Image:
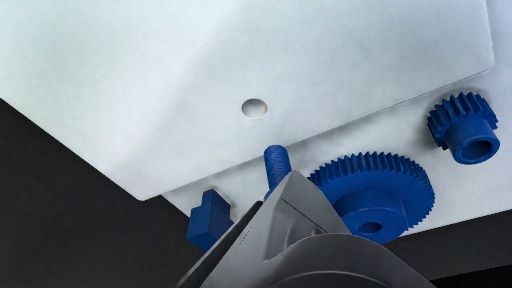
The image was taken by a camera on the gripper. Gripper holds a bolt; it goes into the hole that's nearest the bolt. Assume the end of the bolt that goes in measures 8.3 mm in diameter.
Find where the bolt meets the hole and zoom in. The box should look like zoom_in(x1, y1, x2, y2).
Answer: zoom_in(200, 40, 350, 190)
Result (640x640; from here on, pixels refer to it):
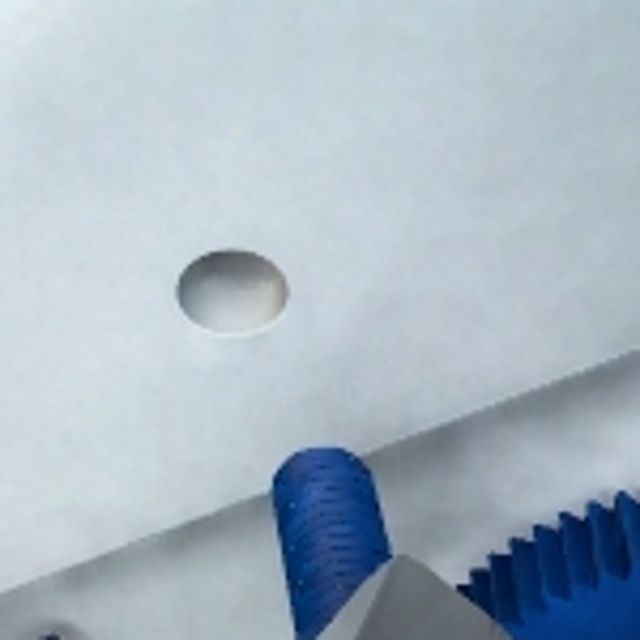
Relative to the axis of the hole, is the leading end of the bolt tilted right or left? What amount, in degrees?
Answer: left, 6°
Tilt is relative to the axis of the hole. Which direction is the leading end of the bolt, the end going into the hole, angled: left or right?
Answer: left
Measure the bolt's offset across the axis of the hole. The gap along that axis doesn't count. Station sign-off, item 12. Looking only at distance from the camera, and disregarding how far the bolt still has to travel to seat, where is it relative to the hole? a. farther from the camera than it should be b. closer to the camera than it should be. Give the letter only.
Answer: a
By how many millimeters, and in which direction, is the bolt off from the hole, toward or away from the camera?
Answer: 8.7 mm away from the camera
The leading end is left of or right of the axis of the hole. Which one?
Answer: right
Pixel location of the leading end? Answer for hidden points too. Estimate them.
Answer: (322, 485)
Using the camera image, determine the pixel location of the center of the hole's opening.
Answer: (232, 294)
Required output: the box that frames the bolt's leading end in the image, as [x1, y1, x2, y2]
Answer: [271, 445, 373, 522]
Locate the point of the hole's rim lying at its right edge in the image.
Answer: (287, 294)
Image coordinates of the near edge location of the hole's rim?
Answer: (231, 251)
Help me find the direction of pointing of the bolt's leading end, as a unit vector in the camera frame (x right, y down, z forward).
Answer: [-0.09, -0.64, 0.76]
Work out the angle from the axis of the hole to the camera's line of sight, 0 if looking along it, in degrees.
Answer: 40°
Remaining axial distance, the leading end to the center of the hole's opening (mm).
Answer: 13.3 mm
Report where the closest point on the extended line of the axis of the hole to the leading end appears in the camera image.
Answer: (228, 407)
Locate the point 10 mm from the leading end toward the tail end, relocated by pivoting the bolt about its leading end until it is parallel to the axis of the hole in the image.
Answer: (324, 581)
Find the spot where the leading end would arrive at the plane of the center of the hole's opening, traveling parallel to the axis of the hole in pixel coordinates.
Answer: (319, 372)
